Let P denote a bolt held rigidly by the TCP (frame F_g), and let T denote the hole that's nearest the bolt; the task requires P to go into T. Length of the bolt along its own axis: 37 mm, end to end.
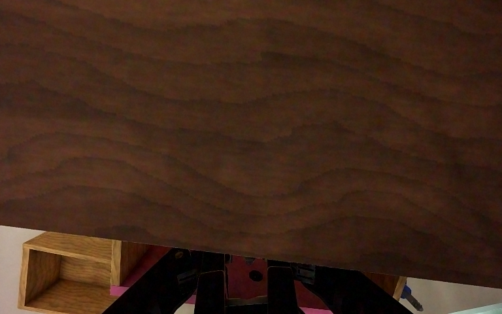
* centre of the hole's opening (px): [256, 274]
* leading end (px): [249, 262]
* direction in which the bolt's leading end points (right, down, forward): [0.06, 0.98, 0.18]
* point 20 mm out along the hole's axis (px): [260, 253]
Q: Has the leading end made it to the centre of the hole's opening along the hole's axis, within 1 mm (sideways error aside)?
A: no
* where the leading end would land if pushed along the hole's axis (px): [247, 272]
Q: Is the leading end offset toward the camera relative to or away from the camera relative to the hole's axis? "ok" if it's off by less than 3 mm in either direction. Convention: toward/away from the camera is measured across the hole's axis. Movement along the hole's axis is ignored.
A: ok
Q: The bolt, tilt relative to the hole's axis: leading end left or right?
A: right
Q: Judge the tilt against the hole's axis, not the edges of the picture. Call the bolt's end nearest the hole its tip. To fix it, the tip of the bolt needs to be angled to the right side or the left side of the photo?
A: It needs to be angled to the left side.
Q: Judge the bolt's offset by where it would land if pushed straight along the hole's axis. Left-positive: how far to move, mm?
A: -7 mm
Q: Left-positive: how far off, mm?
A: 7 mm
